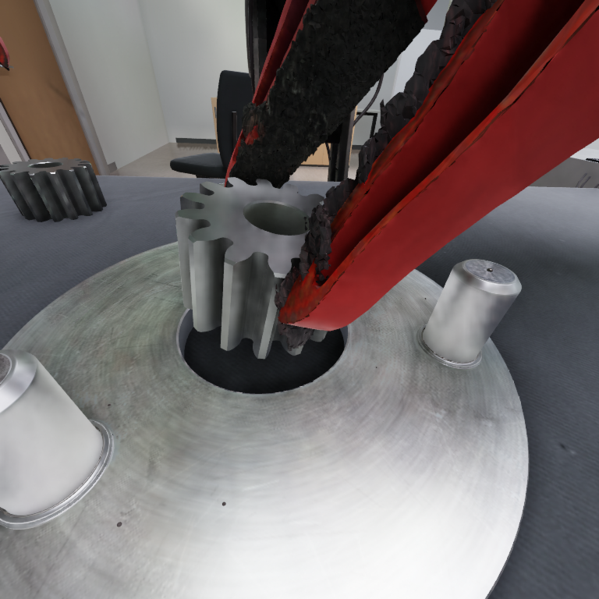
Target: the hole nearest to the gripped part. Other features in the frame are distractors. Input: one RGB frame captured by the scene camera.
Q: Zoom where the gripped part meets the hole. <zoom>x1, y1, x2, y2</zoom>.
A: <zoom>50, 160, 390, 500</zoom>
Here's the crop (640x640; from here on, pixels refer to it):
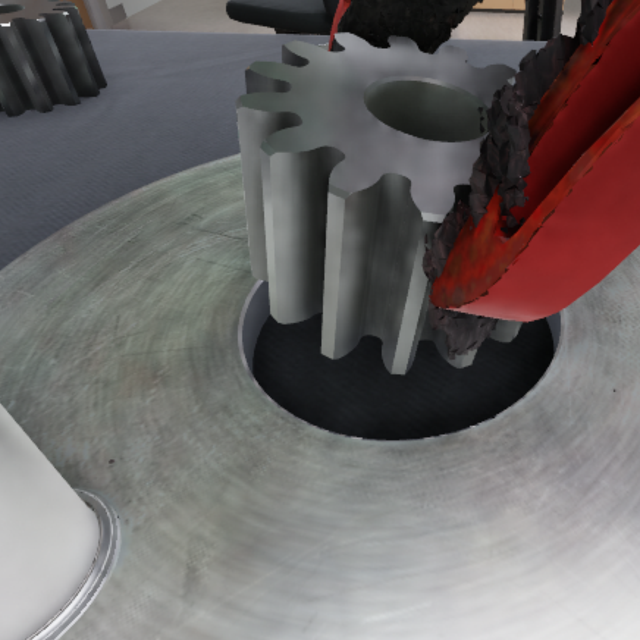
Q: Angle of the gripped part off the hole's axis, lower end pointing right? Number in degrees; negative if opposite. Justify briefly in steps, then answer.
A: Lower end at (401, 257)
20 mm back along its center line: (423, 144)
If it were straight, that would be at (396, 133)
The difference has a component of 26.0 px right
At about 7.89 px/mm, that's 26.0 / 7.89 = 3.3 mm
Its tail end leans asin(3.3 / 20) = 9° that way, so its lower end points left
=> -9
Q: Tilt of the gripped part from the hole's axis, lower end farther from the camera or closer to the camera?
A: farther
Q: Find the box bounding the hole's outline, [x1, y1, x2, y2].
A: [242, 218, 559, 436]
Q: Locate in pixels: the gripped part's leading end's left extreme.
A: (253, 246)
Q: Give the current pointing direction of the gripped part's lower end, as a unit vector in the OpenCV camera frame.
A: [-0.22, 0.71, 0.67]
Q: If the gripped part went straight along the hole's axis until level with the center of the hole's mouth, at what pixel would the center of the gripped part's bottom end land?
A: (403, 302)
